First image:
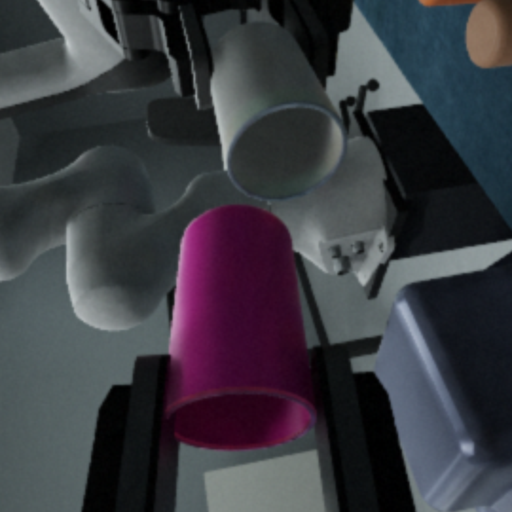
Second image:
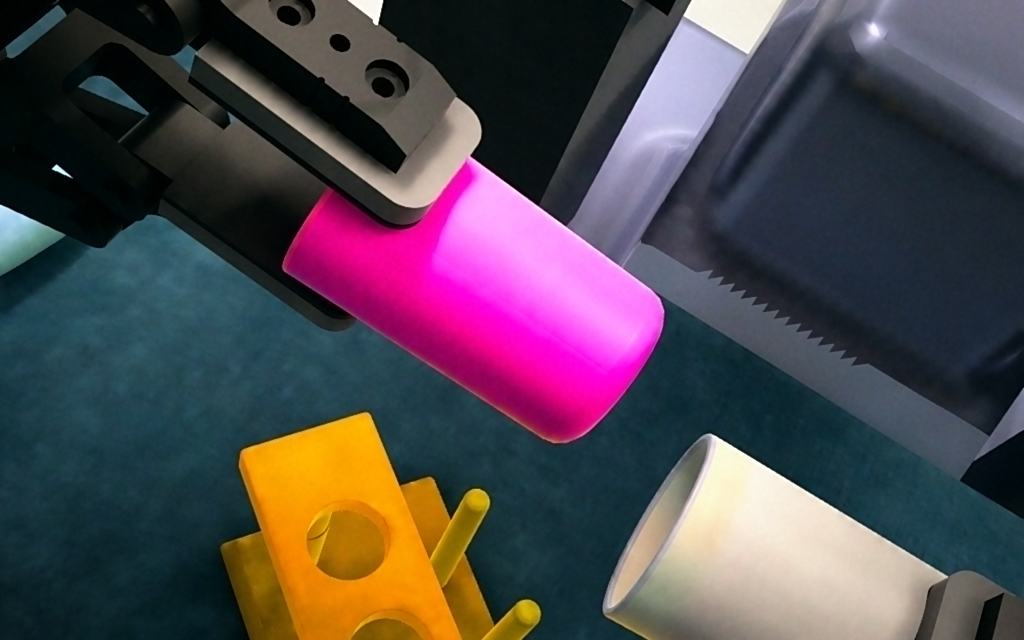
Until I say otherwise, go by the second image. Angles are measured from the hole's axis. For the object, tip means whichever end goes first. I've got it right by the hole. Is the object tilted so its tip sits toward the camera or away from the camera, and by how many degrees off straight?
Tip away from the camera, 7.1°

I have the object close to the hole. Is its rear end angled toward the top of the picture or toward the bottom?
Top

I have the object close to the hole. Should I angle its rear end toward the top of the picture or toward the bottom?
Bottom

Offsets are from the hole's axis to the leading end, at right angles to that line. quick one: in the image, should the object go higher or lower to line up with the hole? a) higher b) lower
b

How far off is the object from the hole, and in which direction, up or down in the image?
17.2 mm up

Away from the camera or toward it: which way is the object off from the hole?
toward
